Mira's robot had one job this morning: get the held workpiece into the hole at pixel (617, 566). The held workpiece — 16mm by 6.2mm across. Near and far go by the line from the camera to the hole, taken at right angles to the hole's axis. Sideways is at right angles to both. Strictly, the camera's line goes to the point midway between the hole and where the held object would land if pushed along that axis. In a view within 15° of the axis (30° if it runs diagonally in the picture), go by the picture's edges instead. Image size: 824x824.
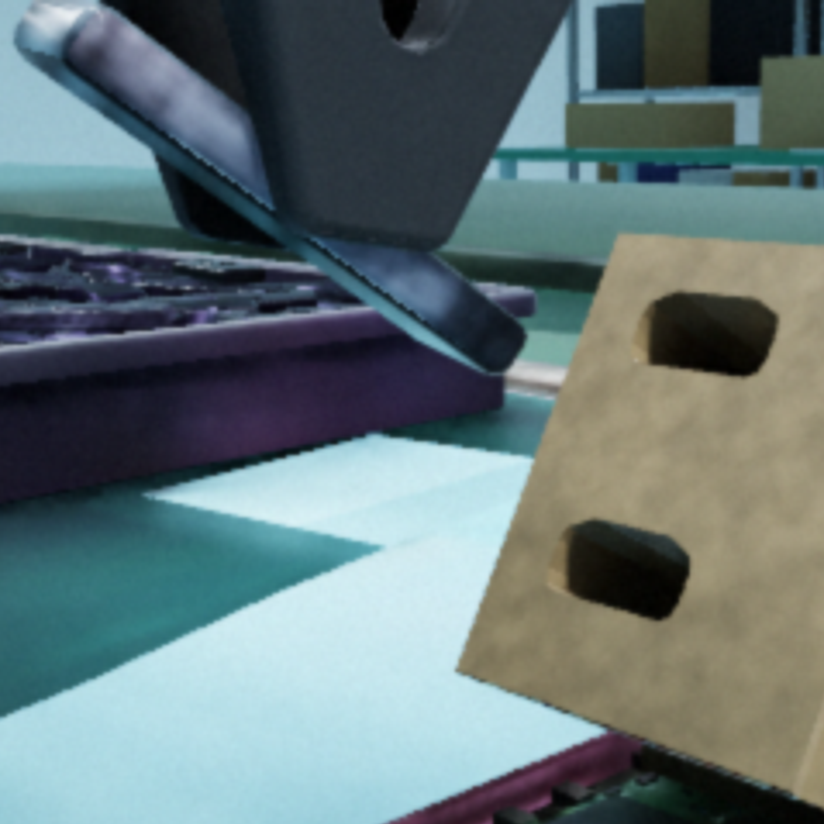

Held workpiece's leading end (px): x=479, y=340
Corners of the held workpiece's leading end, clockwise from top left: x=454, y=297, x=540, y=334, x=507, y=386, x=423, y=345
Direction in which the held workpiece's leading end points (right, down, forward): [0.66, 0.42, 0.63]
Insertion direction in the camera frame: [0.61, 0.31, 0.73]
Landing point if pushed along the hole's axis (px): x=654, y=449

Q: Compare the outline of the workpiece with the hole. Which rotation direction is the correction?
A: Counterclockwise

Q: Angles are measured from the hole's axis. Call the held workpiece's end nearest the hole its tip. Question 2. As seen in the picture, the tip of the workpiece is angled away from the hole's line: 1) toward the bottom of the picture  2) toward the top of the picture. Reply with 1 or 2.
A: 1

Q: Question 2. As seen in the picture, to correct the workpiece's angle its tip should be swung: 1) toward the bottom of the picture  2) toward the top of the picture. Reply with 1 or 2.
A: 2

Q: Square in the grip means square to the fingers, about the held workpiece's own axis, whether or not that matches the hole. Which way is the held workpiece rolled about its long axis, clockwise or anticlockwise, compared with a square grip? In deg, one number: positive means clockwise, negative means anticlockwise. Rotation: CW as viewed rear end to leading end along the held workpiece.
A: +13

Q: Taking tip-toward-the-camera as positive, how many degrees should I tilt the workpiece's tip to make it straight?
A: -8 degrees

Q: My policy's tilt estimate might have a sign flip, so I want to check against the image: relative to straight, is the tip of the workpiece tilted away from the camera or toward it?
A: The tip is tilted toward the camera.

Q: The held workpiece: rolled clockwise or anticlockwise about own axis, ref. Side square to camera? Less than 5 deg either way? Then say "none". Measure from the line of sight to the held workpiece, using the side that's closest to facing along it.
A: Anticlockwise
